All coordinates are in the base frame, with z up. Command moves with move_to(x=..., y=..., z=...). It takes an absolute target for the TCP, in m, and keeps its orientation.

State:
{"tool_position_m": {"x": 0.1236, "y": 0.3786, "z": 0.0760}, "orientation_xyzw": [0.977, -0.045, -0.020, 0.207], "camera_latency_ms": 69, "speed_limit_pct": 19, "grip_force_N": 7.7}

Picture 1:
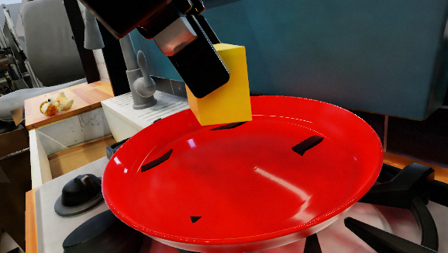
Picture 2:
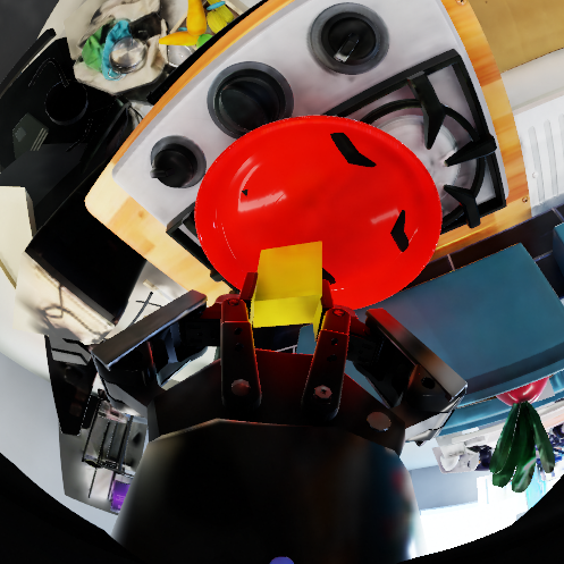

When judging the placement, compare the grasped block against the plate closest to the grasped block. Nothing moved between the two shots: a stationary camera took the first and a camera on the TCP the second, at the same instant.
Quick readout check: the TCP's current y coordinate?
0.3786 m

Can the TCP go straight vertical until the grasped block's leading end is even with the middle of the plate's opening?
move_to(x=0.1236, y=0.3786, z=0.0481)
